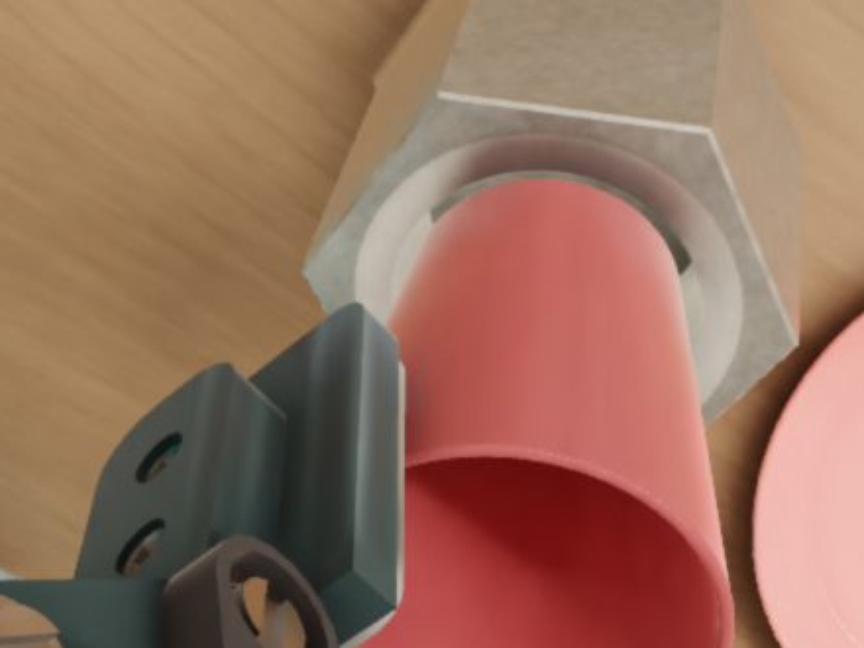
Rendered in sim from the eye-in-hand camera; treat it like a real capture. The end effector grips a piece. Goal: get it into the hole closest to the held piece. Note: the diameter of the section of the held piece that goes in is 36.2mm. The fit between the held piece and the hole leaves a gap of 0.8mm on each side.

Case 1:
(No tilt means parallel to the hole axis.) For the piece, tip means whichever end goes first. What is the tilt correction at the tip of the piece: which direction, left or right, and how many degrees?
Right, 3°

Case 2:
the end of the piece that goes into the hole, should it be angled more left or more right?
right

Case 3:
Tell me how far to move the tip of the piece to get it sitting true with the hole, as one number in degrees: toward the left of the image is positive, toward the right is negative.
-3°

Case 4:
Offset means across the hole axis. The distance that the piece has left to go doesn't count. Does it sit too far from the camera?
No.

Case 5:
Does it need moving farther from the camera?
Yes.
